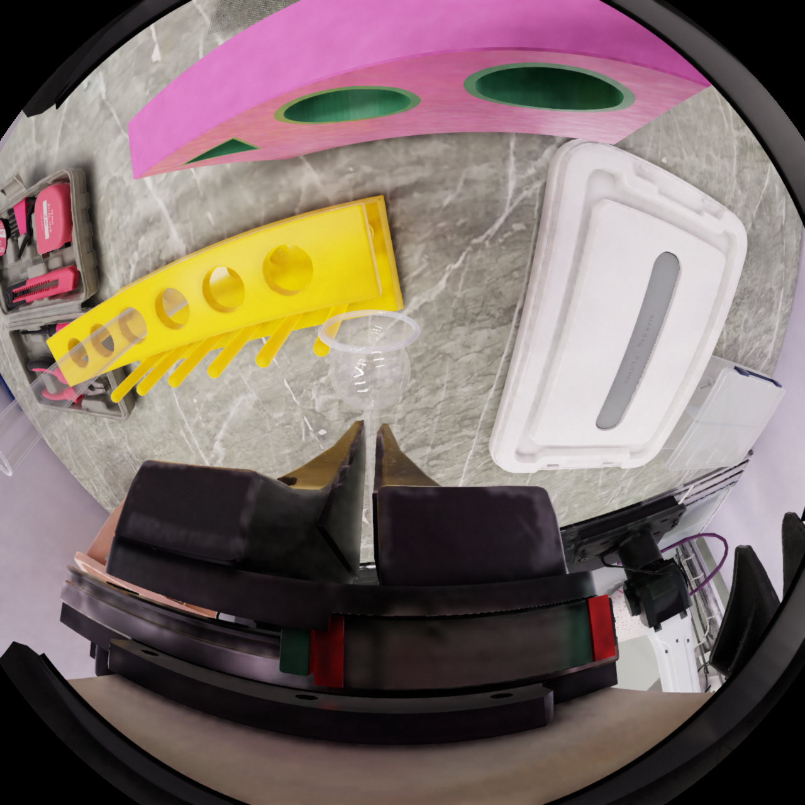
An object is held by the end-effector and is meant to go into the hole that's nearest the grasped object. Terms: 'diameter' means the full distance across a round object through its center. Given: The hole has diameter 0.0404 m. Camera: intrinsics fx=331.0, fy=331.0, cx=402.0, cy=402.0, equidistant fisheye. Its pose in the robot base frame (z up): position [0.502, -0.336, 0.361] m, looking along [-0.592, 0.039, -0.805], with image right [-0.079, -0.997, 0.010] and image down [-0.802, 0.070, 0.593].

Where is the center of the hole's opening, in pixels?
(347, 107)
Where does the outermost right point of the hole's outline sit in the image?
(410, 103)
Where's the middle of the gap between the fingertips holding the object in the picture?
(372, 419)
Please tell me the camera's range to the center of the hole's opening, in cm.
12.1 cm
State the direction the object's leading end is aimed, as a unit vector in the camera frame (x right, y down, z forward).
[0.03, -0.81, -0.58]
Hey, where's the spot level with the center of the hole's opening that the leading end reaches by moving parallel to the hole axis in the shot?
(347, 103)
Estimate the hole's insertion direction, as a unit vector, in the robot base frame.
[1.00, -0.02, 0.00]
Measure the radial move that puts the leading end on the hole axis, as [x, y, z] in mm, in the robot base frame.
[0.0, 0.8, -5.7]
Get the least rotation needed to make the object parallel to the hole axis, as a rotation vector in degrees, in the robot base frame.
[0, -1, 5]
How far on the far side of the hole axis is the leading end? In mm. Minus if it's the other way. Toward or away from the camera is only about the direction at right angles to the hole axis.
-5.7
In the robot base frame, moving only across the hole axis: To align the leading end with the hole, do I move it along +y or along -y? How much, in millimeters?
+y, 0.8 mm
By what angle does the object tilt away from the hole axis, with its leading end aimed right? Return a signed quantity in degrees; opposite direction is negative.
5.3
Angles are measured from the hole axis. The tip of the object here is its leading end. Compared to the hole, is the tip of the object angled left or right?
Right.
